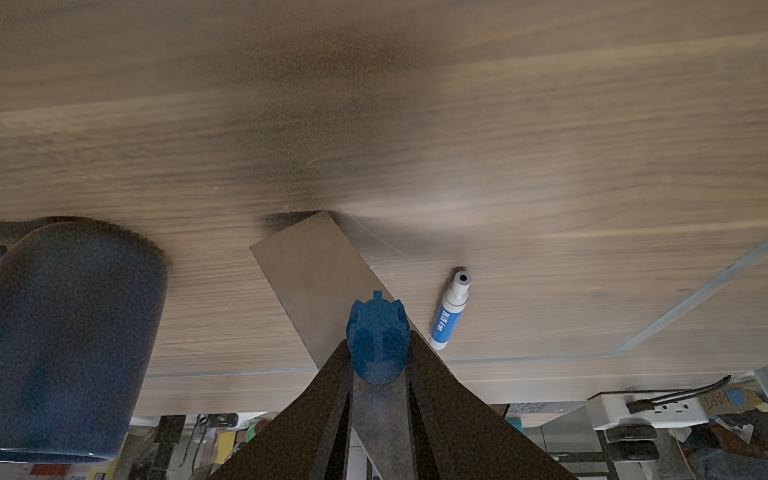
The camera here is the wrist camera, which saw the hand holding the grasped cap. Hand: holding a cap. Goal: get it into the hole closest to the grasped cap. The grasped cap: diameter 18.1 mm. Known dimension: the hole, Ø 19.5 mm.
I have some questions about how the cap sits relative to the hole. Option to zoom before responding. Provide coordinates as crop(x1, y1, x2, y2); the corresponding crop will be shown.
crop(300, 280, 470, 450)
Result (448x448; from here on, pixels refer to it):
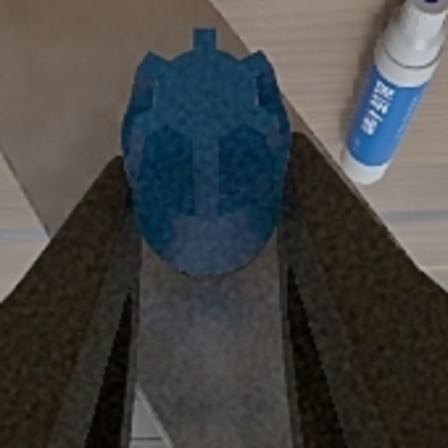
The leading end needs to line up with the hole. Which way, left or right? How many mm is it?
0.2 mm right
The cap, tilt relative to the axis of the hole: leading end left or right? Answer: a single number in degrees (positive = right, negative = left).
0.4
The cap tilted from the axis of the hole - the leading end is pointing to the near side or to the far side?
near side
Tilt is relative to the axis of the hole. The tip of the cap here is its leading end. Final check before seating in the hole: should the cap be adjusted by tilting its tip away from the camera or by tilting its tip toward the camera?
It should be adjusted by tilting its tip 4.3° away from the camera.
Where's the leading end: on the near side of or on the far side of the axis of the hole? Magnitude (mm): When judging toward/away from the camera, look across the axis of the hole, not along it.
6.2 mm to the near side
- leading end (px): (207, 201)
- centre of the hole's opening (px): (208, 209)
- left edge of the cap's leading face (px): (134, 201)
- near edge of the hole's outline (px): (208, 279)
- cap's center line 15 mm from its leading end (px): (206, 149)
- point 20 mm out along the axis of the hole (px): (208, 163)
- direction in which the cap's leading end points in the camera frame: [-0.01, 0.64, 0.77]
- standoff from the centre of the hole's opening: 24.4 mm
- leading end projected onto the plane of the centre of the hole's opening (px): (207, 253)
